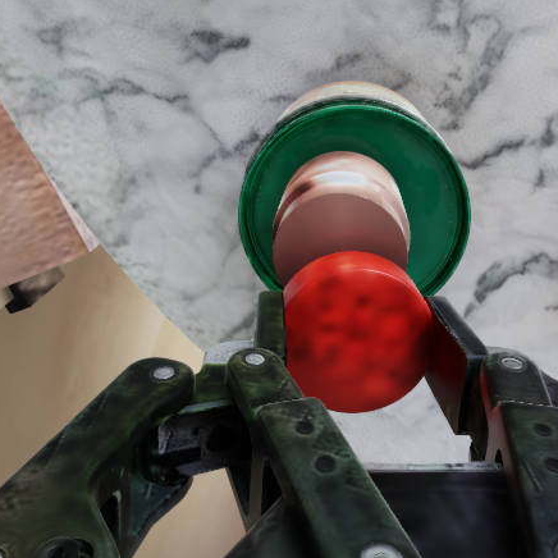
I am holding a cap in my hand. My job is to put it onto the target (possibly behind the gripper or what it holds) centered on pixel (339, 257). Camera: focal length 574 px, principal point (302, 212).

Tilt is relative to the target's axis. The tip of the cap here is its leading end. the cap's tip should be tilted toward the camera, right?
yes
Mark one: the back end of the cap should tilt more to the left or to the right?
left
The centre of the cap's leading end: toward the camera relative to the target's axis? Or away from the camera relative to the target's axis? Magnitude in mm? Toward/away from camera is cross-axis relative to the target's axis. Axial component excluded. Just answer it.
Away, 17.8 mm
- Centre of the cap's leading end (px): (349, 321)
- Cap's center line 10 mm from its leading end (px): (354, 337)
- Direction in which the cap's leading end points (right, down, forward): [-0.05, -0.26, 0.96]
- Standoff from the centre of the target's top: 5.8 mm
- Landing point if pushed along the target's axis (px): (349, 312)
